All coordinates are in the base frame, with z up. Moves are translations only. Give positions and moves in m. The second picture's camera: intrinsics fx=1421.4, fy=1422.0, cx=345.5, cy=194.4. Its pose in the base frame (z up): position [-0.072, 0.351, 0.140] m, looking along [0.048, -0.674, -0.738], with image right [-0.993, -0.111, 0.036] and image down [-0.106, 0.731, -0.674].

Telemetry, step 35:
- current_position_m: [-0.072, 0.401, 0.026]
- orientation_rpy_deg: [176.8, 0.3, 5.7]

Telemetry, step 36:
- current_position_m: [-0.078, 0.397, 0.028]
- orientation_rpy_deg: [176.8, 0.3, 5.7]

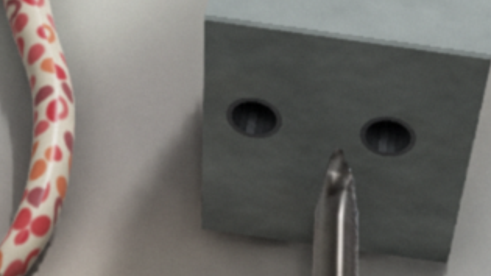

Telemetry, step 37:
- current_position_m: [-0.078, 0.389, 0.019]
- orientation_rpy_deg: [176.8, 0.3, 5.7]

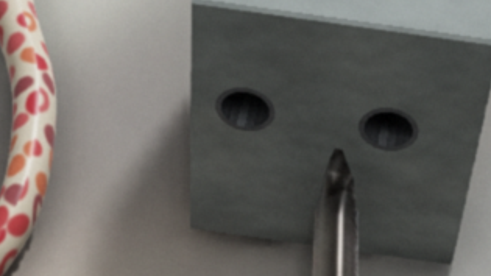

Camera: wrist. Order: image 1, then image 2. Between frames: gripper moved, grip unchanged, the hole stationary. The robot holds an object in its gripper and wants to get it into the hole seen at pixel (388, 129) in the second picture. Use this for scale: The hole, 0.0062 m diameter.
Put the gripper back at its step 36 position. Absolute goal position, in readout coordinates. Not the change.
[-0.078, 0.397, 0.028]

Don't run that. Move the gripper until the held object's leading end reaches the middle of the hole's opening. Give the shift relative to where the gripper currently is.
[-0.006, -0.003, 0.002]
